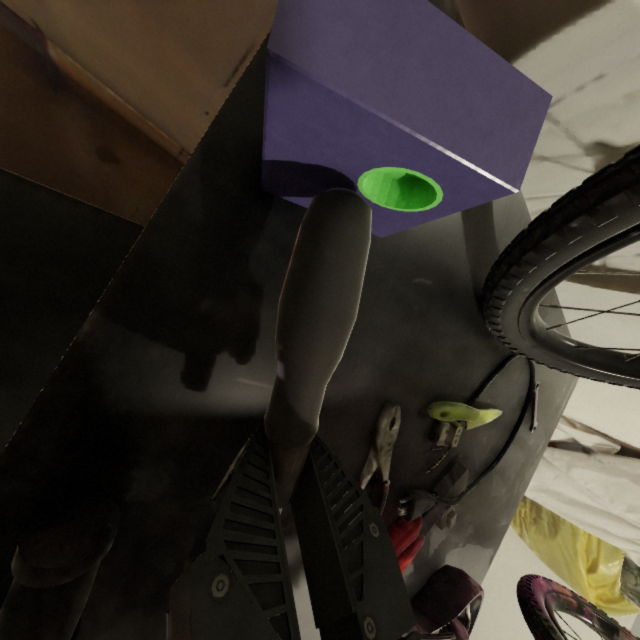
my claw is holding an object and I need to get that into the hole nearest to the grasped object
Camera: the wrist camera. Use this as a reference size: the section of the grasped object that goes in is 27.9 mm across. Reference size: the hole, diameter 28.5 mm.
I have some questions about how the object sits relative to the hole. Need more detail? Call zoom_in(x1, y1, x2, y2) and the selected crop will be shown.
zoom_in(210, 80, 550, 420)
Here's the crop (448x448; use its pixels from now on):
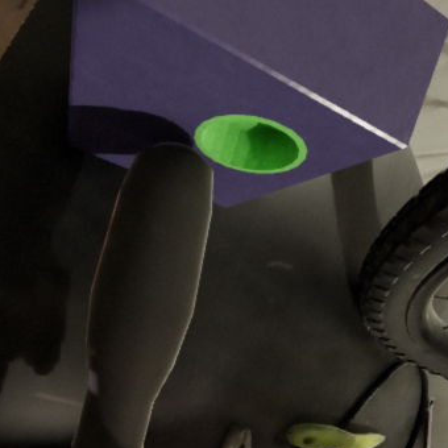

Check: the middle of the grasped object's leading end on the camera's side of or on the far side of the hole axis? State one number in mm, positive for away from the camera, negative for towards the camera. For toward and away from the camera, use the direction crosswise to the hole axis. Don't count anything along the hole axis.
3.1

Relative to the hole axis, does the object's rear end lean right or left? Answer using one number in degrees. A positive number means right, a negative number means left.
1
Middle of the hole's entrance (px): [247, 148]
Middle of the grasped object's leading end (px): [178, 152]
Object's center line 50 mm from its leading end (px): [137, 306]
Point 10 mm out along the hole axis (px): [237, 181]
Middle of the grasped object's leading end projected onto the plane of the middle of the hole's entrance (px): [183, 136]
